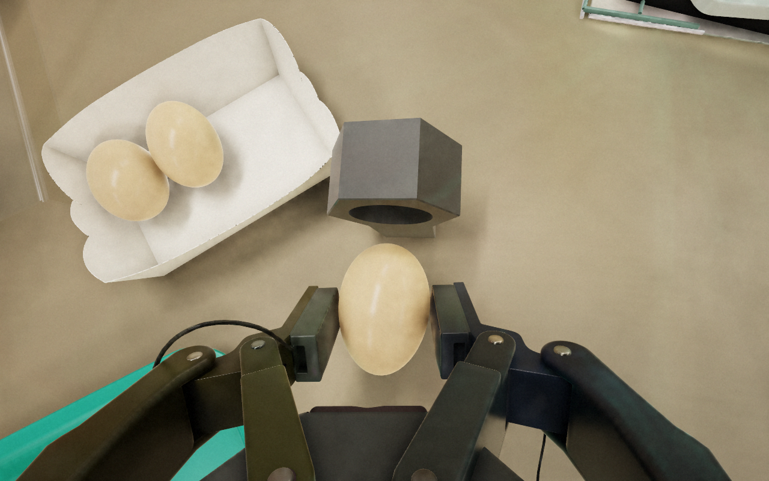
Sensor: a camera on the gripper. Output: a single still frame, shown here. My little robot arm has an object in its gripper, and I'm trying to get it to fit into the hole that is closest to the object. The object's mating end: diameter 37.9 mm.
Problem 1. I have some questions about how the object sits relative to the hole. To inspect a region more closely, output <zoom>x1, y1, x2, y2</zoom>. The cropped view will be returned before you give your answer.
<zoom>260, 130, 540, 410</zoom>
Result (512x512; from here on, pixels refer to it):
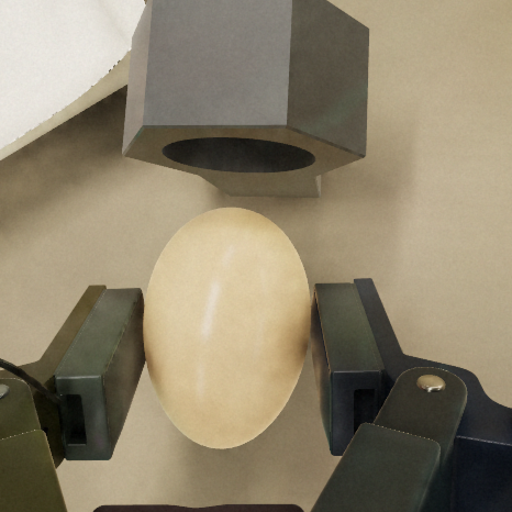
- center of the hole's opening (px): [238, 157]
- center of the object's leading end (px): [235, 209]
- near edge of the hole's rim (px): [239, 137]
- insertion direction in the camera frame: [0.06, -0.99, 0.15]

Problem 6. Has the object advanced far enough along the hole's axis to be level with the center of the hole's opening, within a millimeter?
no
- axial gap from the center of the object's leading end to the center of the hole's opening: 14.2 mm
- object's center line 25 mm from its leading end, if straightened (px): [230, 304]
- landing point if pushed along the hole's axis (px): [238, 157]

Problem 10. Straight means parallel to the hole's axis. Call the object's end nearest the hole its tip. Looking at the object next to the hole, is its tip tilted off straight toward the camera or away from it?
Its tip is tilted off away from the camera.

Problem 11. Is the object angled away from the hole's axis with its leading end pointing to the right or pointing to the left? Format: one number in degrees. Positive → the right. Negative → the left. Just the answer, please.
1

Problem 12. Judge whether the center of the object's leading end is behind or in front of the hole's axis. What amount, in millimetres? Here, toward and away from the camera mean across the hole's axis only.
behind, 0.5 mm
